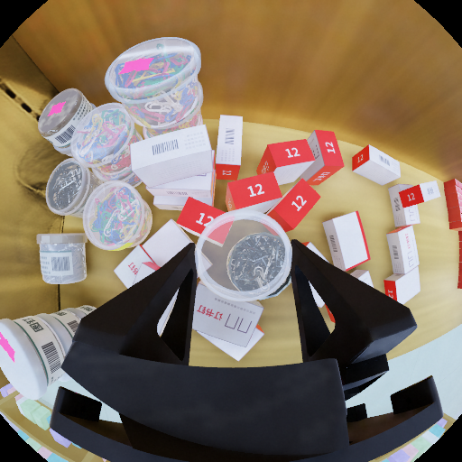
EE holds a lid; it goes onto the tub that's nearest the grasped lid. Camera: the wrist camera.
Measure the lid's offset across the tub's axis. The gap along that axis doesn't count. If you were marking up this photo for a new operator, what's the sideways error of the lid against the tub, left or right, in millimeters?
Left, 17 mm
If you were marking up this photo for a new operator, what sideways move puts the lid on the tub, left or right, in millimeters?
Right, 17 mm
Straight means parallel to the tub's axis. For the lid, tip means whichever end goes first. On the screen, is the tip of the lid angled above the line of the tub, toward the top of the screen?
Yes
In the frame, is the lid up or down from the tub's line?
It's up from the line in the frame.
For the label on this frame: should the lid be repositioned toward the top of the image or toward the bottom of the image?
Bottom
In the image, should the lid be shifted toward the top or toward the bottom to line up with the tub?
Toward the bottom
